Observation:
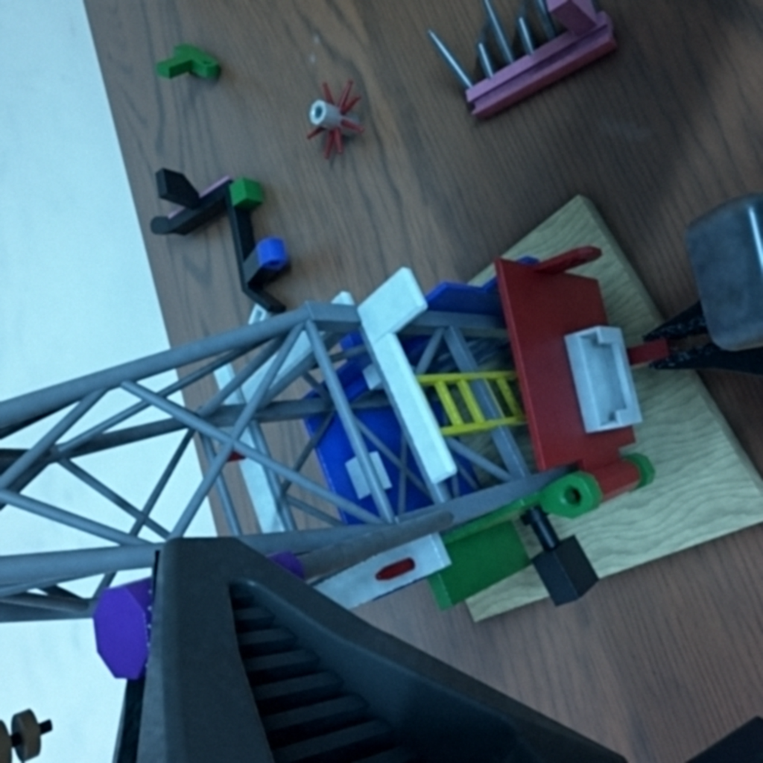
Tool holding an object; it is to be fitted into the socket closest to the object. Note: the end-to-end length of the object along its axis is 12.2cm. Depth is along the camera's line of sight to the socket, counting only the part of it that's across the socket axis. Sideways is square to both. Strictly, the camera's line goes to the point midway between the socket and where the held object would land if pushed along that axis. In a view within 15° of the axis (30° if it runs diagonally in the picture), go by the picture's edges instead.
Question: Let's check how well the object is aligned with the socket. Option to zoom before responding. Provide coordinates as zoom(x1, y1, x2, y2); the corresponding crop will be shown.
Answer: zoom(380, 380, 640, 640)
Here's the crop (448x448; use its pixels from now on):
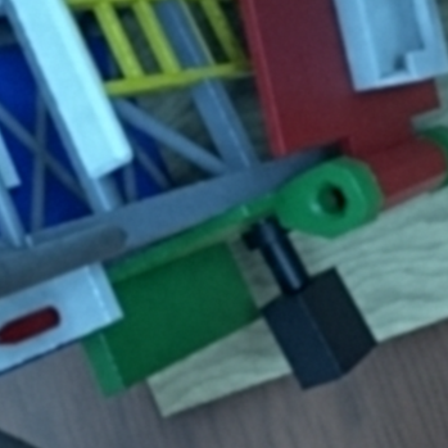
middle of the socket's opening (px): (328, 201)
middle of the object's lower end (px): (123, 235)
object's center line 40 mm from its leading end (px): (9, 275)
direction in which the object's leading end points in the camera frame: [0.55, 0.02, 0.83]
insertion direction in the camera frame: [0.66, -0.04, 0.75]
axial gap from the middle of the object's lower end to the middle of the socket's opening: 64.4 mm
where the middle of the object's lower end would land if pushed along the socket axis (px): (281, 181)

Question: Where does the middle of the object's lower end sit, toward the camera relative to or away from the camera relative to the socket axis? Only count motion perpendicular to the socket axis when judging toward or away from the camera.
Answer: away

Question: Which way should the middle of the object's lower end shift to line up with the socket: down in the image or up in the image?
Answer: down

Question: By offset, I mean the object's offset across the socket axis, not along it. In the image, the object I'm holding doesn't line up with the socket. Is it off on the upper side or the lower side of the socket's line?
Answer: upper

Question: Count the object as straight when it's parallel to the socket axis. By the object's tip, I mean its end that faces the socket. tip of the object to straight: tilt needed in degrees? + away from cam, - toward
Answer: -9°
